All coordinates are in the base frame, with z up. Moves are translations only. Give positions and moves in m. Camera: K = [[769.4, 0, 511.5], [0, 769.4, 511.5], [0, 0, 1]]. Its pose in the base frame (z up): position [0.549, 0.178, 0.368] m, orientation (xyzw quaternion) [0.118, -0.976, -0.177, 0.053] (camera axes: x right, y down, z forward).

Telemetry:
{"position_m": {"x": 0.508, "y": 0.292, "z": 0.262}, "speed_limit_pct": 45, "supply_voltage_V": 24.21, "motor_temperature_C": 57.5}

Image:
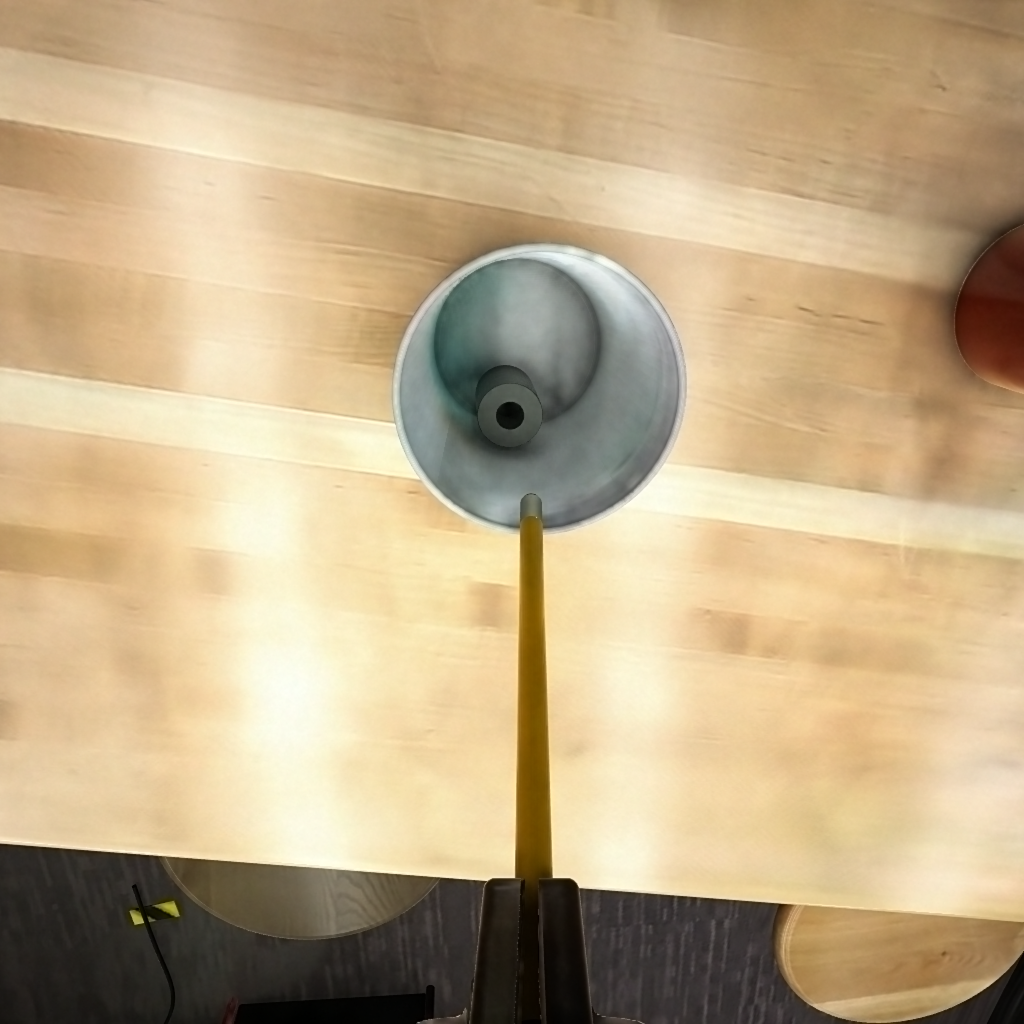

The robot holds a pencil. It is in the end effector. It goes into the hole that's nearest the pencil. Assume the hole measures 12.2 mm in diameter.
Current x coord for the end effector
0.508
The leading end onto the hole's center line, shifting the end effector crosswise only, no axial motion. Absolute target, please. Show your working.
Now at {"x": 0.508, "y": 0.292, "z": 0.262}
Move by {"x": 0.004, "y": -0.008, "z": 0.000}
x: 0.508 + 0.004 = 0.512
y: 0.292 - 0.008 = 0.284
z: 0.262 + 0.000 = 0.262
Answer: {"x": 0.512, "y": 0.284, "z": 0.262}
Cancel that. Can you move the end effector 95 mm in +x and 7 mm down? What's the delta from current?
{"x": 0.095, "y": 0.000, "z": -0.007}
